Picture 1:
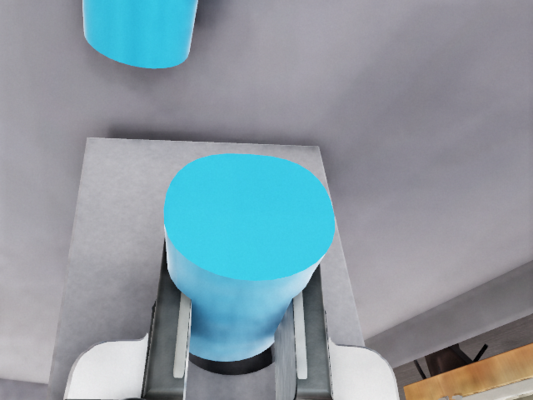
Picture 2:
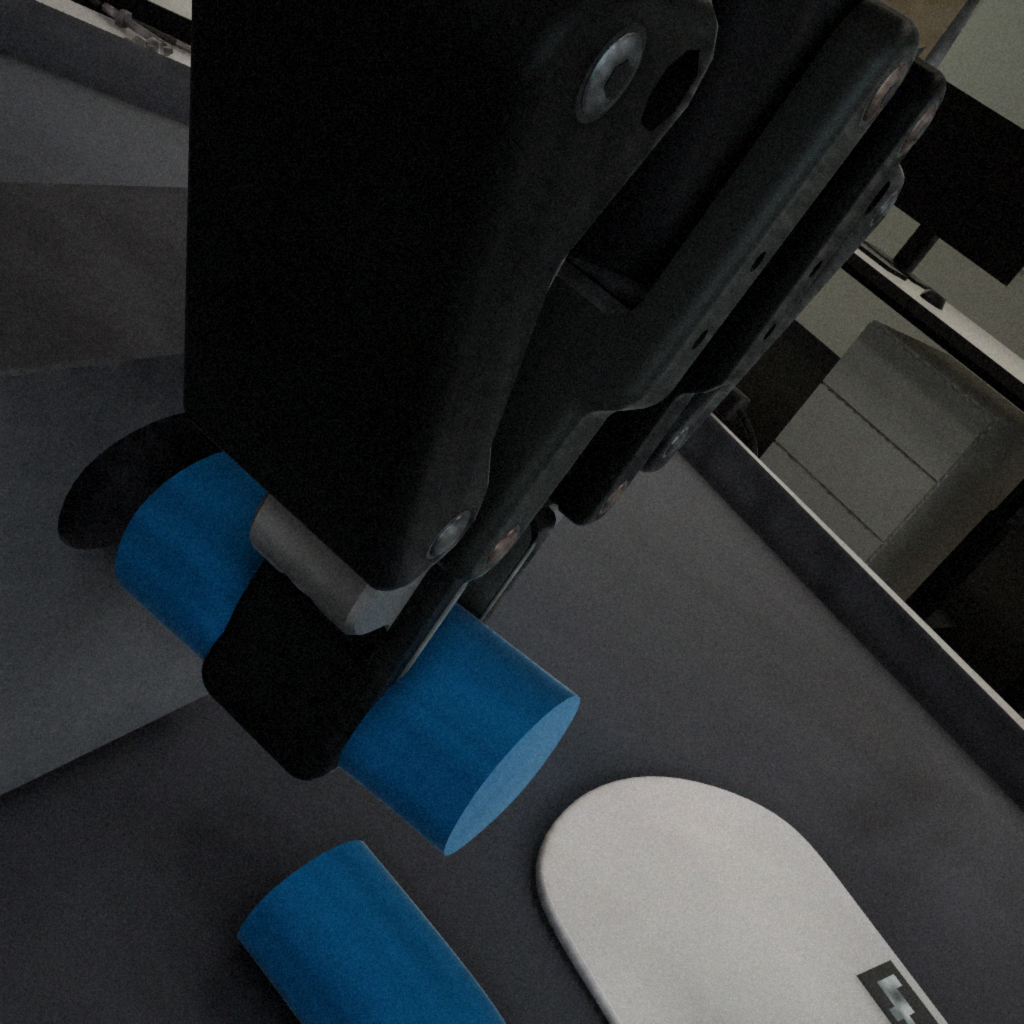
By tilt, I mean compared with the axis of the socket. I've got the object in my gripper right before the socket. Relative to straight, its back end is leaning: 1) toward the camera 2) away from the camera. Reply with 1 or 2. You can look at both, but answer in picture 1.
1
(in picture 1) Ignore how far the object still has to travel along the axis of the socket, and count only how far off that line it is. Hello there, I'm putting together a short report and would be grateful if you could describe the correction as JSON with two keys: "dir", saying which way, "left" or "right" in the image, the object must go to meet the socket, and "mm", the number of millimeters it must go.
{"dir": "right", "mm": 3}
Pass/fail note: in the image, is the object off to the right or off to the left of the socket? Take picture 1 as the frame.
Off to the left
